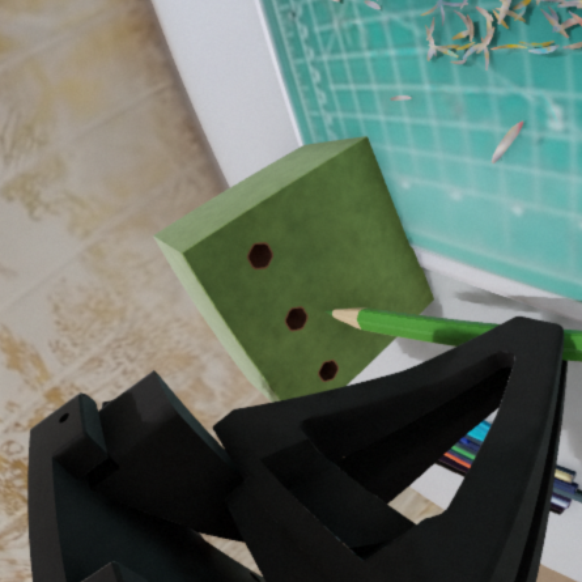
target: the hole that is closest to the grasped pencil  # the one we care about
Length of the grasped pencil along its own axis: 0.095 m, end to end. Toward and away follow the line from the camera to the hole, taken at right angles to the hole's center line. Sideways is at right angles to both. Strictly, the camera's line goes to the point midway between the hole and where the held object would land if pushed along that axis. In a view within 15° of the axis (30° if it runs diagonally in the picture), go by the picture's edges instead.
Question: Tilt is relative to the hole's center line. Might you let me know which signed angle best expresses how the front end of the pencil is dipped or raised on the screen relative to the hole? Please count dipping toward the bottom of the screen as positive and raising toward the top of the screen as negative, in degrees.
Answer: +9°
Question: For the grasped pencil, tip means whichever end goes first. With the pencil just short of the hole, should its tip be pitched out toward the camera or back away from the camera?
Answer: Back away from the camera
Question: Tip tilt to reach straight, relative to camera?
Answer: 4° away from the camera.
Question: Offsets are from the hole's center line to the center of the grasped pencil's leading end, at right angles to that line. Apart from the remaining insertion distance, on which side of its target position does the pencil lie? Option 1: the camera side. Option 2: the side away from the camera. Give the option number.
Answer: 2
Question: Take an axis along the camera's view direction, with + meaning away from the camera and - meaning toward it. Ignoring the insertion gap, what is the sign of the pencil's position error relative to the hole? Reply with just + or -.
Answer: +
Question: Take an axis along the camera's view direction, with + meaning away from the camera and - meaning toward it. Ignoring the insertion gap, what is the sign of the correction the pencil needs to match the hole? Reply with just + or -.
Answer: -
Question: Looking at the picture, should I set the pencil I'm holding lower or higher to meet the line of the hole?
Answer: lower
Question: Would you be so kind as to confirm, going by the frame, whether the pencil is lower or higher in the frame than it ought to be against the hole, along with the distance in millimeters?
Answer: Higher, 7.3 mm
